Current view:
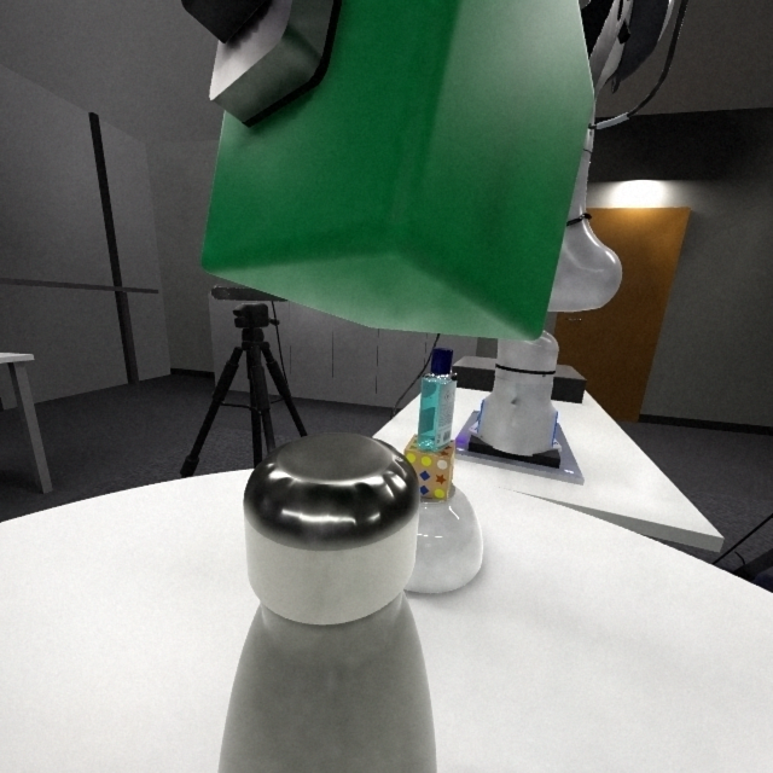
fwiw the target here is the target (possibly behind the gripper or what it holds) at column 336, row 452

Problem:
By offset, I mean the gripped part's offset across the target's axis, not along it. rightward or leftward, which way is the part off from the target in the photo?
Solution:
rightward
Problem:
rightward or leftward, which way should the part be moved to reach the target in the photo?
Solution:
leftward
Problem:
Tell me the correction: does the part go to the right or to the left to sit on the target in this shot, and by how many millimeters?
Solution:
To the left, 8.0 millimeters
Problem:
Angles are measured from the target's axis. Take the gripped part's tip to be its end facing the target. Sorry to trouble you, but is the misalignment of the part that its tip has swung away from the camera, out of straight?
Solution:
No
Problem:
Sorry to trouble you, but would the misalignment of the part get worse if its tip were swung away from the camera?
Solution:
No
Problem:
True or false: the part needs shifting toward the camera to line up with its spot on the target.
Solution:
False
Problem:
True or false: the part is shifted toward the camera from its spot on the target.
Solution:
True
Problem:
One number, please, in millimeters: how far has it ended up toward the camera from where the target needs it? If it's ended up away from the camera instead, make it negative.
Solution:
+8.2 mm
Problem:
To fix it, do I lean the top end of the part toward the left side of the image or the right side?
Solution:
Left side
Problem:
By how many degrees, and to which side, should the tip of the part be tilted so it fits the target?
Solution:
9° to the right
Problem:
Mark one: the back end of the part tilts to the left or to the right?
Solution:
right
